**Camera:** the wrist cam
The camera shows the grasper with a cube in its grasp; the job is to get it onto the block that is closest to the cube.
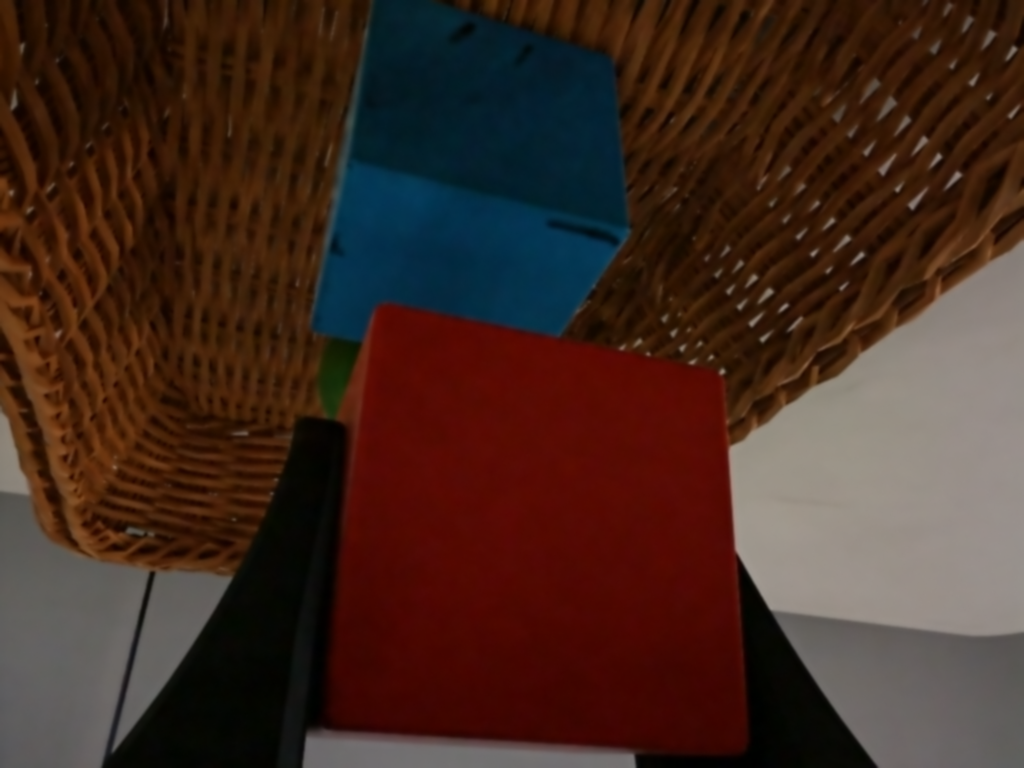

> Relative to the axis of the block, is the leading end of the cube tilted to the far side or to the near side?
Near side
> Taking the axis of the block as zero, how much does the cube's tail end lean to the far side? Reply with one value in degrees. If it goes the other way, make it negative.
+7
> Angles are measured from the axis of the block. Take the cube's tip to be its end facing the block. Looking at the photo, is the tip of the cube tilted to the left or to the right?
To the right.
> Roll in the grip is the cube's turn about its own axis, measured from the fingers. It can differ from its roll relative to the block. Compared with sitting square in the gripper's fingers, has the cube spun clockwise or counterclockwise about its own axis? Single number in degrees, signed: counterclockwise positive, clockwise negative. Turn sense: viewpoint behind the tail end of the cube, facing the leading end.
0
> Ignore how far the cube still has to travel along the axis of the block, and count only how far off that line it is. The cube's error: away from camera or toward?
Toward the camera.
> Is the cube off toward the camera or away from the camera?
toward the camera
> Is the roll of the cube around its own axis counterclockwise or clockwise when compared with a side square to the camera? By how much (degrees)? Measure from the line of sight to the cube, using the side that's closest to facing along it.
Clockwise, 16°
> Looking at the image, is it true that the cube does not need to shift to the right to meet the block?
Yes
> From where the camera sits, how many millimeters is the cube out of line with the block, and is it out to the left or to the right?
9 mm, to the right
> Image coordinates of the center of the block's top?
(456, 289)
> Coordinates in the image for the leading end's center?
(505, 403)
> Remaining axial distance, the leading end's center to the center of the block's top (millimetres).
33 mm
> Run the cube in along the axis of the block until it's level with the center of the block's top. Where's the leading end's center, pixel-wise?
(506, 245)
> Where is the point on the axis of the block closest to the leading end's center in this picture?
(449, 440)
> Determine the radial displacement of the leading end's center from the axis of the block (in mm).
16 mm
